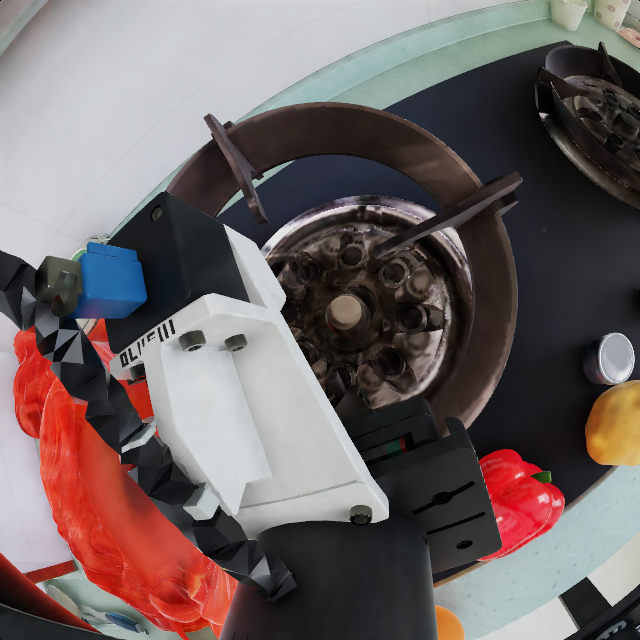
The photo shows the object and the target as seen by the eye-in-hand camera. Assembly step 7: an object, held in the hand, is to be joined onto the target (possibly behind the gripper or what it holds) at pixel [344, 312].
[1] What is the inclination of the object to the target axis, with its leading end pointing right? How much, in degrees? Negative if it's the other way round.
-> -1.4
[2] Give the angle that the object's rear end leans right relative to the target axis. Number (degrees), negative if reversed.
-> +1.4
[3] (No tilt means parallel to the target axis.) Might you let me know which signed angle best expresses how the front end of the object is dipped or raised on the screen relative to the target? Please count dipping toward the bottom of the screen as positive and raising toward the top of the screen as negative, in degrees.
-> -14.1°
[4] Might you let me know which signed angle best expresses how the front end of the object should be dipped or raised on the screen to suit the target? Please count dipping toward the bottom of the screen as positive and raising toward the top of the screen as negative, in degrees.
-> +14.1°
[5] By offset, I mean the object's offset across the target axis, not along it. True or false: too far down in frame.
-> False
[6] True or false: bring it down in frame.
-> True
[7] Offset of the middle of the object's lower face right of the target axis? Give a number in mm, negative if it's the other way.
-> -11
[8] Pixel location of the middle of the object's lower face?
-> (318, 297)
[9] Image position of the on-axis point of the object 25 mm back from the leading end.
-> (306, 296)
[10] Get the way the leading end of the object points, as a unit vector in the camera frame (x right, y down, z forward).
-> [0.27, -0.03, 0.96]
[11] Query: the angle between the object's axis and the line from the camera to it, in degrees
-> 16.1
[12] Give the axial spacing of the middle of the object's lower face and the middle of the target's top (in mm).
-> 27
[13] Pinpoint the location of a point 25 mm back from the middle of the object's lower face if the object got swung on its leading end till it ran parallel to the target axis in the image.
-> (305, 286)
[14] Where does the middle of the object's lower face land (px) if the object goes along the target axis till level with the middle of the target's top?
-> (329, 308)
